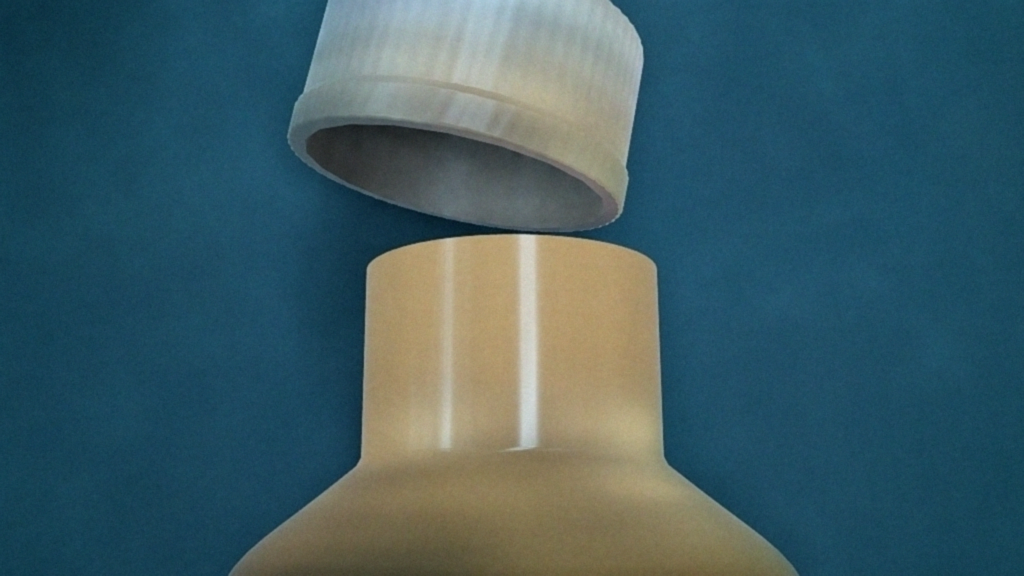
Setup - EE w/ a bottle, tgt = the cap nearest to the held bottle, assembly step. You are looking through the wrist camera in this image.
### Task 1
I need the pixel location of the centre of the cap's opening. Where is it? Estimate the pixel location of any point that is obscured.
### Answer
[455, 181]

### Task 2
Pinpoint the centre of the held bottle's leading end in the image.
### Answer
[511, 274]

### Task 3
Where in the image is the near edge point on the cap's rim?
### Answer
[458, 134]

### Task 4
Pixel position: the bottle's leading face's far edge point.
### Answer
[502, 305]

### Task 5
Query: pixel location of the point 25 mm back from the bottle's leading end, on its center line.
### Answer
[512, 489]

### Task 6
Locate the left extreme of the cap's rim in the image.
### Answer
[304, 149]

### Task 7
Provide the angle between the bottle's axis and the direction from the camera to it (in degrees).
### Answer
76°

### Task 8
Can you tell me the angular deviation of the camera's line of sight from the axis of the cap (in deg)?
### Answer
75°

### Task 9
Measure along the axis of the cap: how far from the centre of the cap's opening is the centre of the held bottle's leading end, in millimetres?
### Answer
10.3 mm

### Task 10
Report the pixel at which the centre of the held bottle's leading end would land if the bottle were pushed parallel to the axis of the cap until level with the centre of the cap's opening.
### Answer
[528, 191]

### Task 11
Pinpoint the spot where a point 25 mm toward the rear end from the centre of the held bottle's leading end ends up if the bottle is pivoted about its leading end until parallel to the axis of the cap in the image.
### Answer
[468, 485]

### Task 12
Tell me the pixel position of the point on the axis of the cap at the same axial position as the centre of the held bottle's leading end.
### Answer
[437, 263]

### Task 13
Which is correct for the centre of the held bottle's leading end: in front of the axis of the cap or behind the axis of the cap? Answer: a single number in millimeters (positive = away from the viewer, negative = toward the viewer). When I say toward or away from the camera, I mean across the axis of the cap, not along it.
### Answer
-2.7

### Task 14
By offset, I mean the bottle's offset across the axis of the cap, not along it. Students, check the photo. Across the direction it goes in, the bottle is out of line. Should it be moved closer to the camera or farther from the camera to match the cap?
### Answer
Farther

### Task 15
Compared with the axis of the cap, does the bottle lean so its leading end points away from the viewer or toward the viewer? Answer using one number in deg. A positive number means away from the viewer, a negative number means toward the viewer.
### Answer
4

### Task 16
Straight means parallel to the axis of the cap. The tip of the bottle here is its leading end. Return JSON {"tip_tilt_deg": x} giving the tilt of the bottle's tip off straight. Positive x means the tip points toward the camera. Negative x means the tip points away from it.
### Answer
{"tip_tilt_deg": -4}

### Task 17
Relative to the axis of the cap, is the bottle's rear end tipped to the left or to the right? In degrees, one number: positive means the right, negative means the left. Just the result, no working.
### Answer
11

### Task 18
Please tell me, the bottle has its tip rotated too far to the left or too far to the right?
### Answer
Too far to the left.
